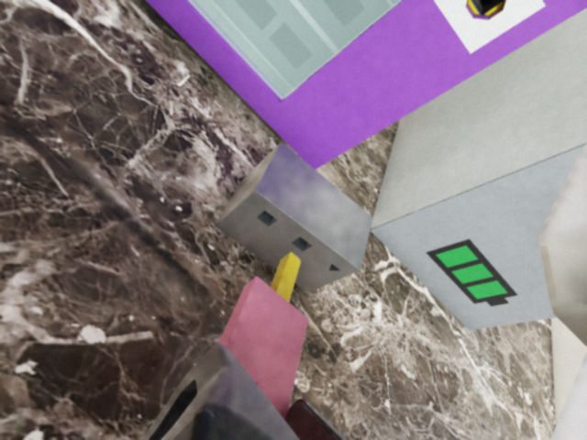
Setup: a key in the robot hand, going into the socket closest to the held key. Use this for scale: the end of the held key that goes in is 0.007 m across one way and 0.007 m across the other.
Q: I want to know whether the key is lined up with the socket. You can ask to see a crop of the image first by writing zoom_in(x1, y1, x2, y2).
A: zoom_in(200, 200, 350, 350)
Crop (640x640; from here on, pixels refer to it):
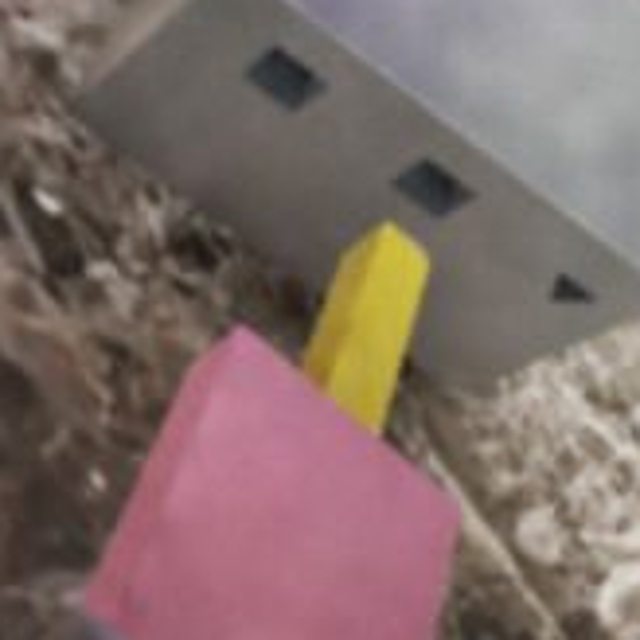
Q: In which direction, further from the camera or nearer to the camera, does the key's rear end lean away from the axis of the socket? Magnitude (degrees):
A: nearer, 19 deg
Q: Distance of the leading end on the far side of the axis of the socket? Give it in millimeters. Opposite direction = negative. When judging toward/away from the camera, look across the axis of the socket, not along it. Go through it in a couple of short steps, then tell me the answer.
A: Leading end at (390, 244), socket at (432, 189)
Gap along the axis ≈ 12.9 mm
Pushed straight in, it lands at (425, 157)
Its miss has a component of 27.6 px nearer to the camera
Scale that way ≈ 5.26 px/mm
Offset = 27.6 / 5.26 = 5.2 mm
Answer: -5.2
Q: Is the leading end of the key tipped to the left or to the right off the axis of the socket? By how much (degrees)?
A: left, 2 deg
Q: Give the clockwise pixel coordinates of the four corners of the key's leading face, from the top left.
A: (353, 242), (388, 213), (427, 247), (392, 275)
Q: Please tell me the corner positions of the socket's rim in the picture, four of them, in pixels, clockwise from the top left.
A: (387, 182), (426, 157), (478, 196), (437, 219)
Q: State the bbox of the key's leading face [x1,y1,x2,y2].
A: [353, 213, 427, 275]
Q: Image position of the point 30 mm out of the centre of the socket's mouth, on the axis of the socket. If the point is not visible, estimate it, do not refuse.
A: (349, 404)
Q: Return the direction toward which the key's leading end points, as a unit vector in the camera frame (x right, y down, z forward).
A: [0.19, -0.50, 0.85]
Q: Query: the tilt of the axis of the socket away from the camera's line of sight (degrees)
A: 53 deg
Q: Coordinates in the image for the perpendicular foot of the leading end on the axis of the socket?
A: (398, 276)
